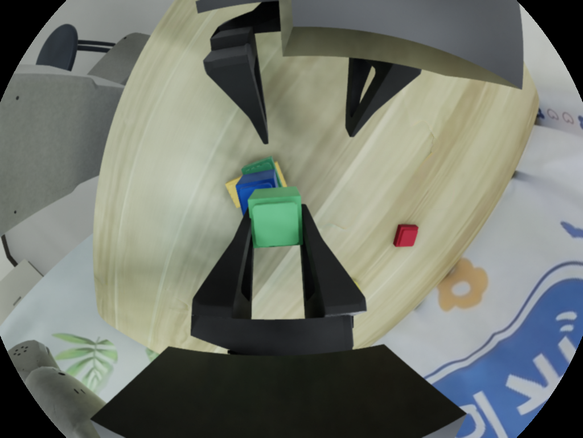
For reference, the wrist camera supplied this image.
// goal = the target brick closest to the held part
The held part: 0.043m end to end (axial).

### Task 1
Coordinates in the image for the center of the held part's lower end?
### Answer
(276, 207)
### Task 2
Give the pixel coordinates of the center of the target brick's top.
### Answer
(257, 202)
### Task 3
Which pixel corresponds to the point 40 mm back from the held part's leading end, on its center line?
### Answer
(276, 223)
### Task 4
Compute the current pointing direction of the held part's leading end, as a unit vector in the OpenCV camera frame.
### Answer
[-0.05, -0.29, 0.95]
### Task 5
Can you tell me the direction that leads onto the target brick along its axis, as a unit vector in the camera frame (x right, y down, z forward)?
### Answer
[-0.06, -0.41, 0.91]
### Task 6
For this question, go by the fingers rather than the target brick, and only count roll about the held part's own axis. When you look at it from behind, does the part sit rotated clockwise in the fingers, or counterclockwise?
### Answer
counterclockwise
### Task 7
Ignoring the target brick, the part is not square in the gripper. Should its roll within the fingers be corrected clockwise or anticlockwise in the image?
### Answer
Clockwise
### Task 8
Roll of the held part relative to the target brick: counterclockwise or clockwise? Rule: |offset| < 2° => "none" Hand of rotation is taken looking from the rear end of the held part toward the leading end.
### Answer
clockwise
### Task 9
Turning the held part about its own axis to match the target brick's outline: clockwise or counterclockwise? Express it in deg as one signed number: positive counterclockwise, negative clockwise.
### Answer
6
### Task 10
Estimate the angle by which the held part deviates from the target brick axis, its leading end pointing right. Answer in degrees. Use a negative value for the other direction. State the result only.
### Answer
1
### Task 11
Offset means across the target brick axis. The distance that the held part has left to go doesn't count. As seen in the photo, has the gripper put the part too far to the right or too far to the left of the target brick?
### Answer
It has put it too far to the right.
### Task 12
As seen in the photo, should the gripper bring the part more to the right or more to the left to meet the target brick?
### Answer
It should bring it more to the left.
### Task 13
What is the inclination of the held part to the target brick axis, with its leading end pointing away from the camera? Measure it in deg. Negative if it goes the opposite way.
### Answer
7
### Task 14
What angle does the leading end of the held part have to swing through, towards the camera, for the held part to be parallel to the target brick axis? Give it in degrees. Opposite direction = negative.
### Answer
7
